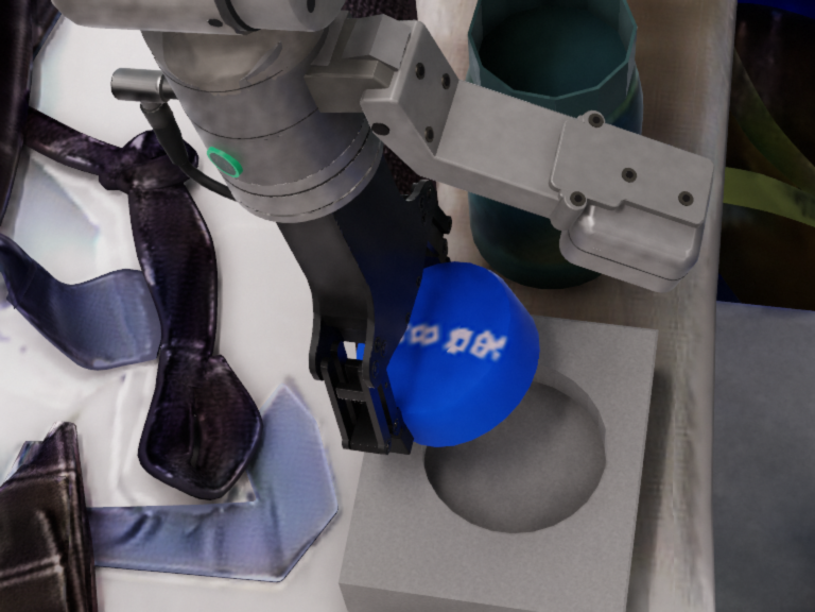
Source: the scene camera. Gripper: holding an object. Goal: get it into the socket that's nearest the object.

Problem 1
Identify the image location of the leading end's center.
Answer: [460, 367]

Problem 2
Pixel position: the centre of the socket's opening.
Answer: [514, 445]

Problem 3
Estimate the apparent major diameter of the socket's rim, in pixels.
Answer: 186

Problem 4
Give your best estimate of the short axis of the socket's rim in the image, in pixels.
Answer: 171

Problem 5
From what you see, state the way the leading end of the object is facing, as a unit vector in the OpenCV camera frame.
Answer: [0.47, 0.51, 0.72]

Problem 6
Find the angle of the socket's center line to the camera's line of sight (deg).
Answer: 23.4

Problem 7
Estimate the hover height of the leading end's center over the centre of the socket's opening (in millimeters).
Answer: 21

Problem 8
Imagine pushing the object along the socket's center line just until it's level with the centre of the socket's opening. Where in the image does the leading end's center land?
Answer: [462, 389]

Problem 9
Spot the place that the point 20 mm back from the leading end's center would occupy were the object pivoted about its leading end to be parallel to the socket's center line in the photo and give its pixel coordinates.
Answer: [457, 346]

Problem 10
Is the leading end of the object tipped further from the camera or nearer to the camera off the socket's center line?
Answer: nearer

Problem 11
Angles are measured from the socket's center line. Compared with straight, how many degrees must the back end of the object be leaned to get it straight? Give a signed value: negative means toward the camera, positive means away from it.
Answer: -8.1°

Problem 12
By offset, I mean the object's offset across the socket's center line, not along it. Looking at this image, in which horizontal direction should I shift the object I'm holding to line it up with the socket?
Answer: To the right.

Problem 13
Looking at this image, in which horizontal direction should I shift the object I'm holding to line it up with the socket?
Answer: To the right.

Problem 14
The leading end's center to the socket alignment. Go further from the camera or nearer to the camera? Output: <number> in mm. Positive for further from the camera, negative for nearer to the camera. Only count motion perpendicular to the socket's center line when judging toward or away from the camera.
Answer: -27

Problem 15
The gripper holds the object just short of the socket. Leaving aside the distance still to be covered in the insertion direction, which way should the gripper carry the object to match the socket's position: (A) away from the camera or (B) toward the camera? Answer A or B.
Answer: B

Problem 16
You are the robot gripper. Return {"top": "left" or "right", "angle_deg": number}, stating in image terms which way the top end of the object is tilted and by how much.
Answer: {"top": "left", "angle_deg": 23.6}
